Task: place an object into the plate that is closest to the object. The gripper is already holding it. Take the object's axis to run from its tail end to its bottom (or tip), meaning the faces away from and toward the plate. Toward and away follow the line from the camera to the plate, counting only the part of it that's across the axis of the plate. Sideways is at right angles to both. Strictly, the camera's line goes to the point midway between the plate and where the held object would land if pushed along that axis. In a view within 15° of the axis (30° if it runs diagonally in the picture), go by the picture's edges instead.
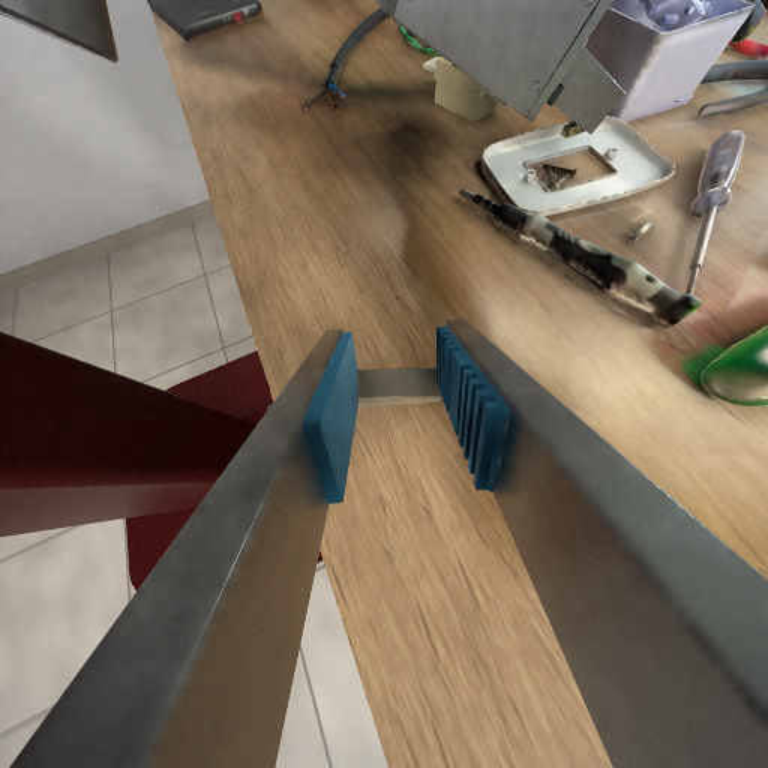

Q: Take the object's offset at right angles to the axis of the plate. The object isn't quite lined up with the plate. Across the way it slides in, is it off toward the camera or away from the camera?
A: away
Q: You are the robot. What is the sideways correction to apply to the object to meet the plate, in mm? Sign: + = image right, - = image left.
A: +8.3 mm
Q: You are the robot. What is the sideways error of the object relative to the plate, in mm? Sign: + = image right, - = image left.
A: -8.3 mm
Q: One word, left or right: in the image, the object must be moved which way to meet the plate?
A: right
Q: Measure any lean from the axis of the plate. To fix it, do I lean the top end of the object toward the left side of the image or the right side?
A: Right side
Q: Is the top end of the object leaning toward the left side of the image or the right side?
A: Left side
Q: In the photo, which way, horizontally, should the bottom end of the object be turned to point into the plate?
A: Left
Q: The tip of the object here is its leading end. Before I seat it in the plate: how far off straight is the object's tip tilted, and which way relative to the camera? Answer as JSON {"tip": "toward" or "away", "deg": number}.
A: {"tip": "away", "deg": 5}
